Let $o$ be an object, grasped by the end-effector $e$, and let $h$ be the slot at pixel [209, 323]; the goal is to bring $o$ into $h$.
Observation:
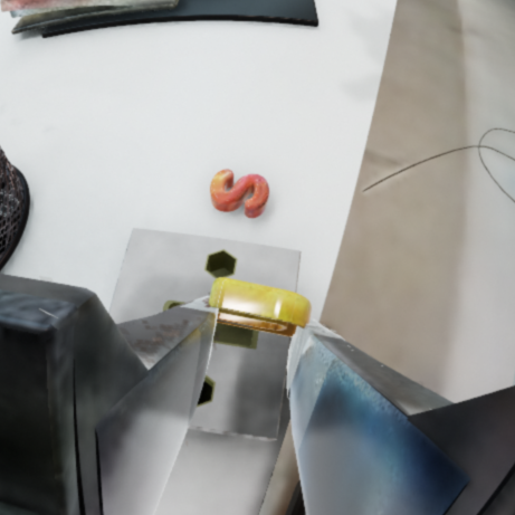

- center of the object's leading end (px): x=254, y=316
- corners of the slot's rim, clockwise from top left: x=169, y=301, x=255, y=315, x=250, y=346, x=162, y=332
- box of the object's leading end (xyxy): [208, 295, 298, 337]
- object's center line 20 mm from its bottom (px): x=264, y=300
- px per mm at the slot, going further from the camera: 3.1
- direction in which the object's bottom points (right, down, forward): [-0.11, 0.11, 0.99]
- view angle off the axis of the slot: 18°
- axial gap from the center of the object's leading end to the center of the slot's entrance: 16 mm
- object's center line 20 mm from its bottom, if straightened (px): x=259, y=286
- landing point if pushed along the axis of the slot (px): x=251, y=333
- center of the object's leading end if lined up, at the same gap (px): x=206, y=305

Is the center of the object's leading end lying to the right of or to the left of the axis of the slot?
right

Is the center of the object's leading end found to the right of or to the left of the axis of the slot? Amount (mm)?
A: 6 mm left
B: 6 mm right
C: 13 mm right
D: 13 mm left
C

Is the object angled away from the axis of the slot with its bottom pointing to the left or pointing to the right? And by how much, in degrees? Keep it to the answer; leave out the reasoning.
left, 3°

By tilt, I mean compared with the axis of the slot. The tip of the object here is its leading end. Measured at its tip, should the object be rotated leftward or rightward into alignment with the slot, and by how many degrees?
Rightward, 3°

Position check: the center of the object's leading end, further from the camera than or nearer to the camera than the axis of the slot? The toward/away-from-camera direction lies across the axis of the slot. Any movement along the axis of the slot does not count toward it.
nearer

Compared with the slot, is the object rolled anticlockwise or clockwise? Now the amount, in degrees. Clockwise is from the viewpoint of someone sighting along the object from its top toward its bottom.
clockwise, 1°

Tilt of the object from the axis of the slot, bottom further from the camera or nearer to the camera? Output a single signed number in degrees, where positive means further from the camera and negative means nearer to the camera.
+9

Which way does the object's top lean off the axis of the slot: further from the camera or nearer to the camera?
nearer

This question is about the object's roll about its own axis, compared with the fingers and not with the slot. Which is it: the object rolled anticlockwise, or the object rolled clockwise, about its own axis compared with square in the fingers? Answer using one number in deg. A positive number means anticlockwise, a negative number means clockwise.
0
